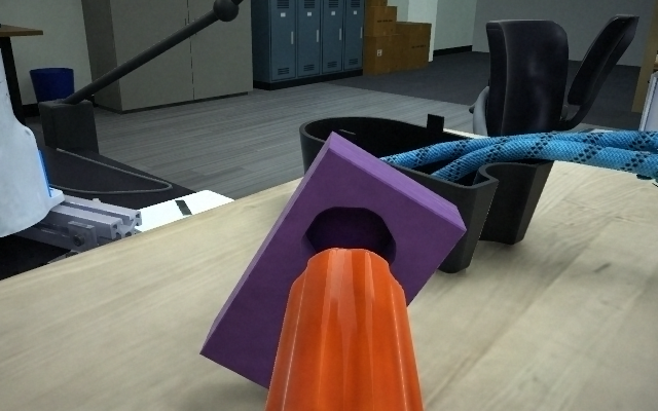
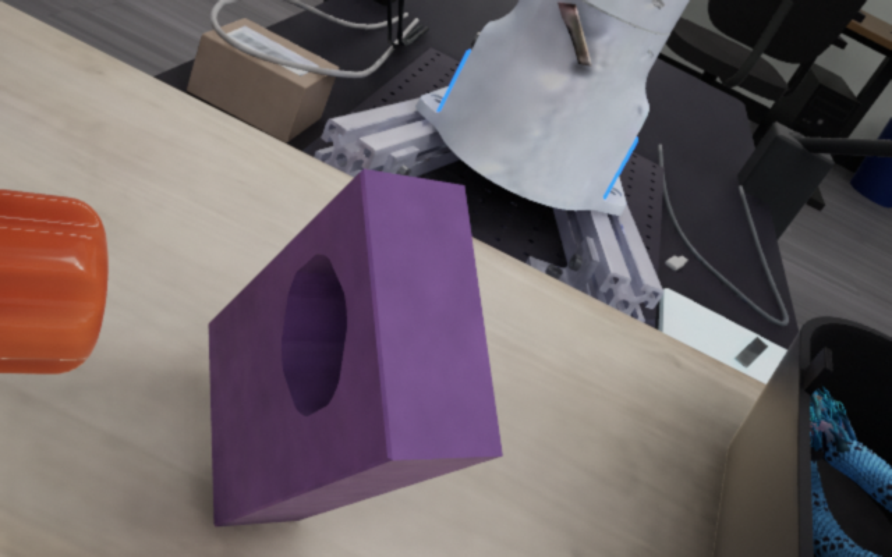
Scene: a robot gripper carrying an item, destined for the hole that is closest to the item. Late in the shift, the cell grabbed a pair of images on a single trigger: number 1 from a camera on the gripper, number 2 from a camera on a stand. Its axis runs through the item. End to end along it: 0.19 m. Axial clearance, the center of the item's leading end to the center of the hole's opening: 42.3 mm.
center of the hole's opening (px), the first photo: [348, 249]
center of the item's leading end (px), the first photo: [347, 289]
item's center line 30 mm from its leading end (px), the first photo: [345, 359]
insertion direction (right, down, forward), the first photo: [0.05, -0.36, 0.93]
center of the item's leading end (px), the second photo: [95, 287]
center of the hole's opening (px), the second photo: [311, 334]
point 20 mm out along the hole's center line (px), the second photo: [213, 330]
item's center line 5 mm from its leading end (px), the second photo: [64, 285]
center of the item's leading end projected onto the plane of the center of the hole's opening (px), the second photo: [325, 303]
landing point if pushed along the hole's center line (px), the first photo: [349, 226]
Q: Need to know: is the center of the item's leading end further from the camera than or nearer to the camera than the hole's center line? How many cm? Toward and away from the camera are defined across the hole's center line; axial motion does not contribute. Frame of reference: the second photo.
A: nearer, 0.6 cm
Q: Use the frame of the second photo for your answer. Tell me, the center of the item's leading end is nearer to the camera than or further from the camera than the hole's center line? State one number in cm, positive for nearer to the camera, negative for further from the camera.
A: 0.6
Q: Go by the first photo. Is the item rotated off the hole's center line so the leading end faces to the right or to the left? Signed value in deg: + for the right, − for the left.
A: -1
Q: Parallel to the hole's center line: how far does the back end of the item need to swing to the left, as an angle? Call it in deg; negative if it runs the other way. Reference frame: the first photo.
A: 1
